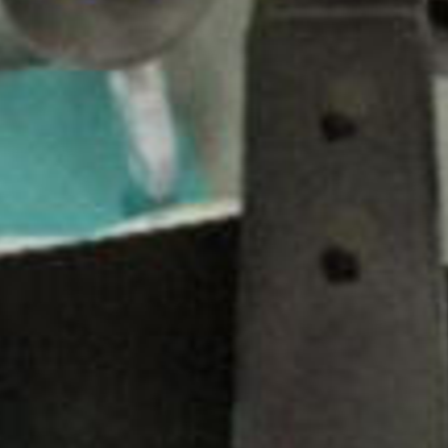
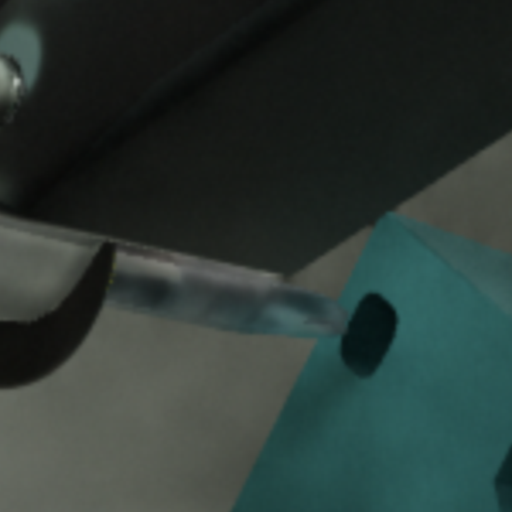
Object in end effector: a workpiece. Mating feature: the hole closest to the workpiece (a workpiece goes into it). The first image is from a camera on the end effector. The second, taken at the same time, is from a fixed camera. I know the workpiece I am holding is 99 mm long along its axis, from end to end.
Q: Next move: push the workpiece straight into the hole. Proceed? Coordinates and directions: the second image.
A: No. Swing the workpiece's rear end 4.1° toward the top of the picture and 11.1° further from the camera, pivoting on its leading end. Then guide it straight in.
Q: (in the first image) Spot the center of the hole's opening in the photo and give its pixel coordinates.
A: (152, 208)
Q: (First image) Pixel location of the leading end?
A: (160, 193)
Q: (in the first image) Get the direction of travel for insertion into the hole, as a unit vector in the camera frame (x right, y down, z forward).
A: [-0.08, 0.74, 0.66]
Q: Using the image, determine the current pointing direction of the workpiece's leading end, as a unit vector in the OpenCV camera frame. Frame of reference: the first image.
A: [0.13, 0.71, 0.69]
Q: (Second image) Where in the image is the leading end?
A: (340, 322)
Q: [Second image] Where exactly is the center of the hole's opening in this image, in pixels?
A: (368, 334)
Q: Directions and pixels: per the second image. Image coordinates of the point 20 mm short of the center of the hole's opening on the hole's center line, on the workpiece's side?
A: (201, 279)
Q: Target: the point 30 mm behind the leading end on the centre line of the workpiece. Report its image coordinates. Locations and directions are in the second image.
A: (111, 271)
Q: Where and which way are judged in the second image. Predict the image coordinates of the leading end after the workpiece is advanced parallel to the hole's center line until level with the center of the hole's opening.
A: (365, 330)
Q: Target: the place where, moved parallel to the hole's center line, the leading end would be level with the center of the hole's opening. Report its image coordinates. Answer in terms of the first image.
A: (158, 207)
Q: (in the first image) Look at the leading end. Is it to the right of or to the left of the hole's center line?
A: right
